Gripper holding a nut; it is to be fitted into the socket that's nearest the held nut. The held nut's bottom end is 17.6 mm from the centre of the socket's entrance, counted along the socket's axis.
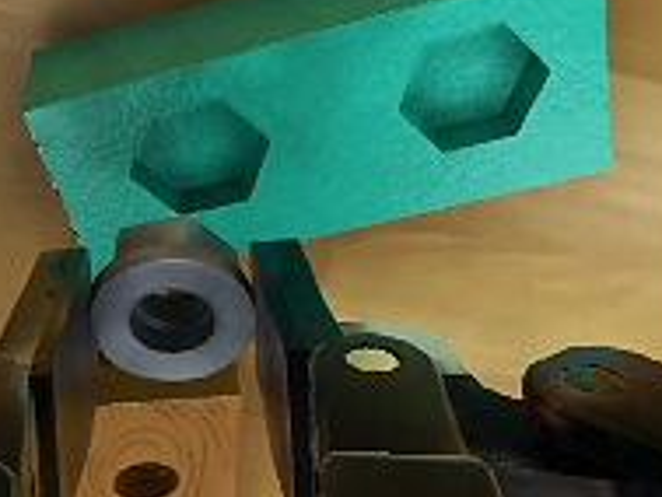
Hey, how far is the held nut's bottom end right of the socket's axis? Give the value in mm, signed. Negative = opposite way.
-6
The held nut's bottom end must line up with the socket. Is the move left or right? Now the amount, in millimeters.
6 mm right
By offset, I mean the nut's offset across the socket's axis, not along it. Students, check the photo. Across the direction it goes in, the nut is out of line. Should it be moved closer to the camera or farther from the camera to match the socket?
Closer
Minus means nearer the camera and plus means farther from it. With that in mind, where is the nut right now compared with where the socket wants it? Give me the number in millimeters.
+7 mm
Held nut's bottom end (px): (170, 264)
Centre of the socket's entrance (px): (198, 158)
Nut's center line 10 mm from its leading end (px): (171, 312)
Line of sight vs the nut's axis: 42°
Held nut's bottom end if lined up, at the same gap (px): (206, 228)
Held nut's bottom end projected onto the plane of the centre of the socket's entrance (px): (166, 192)
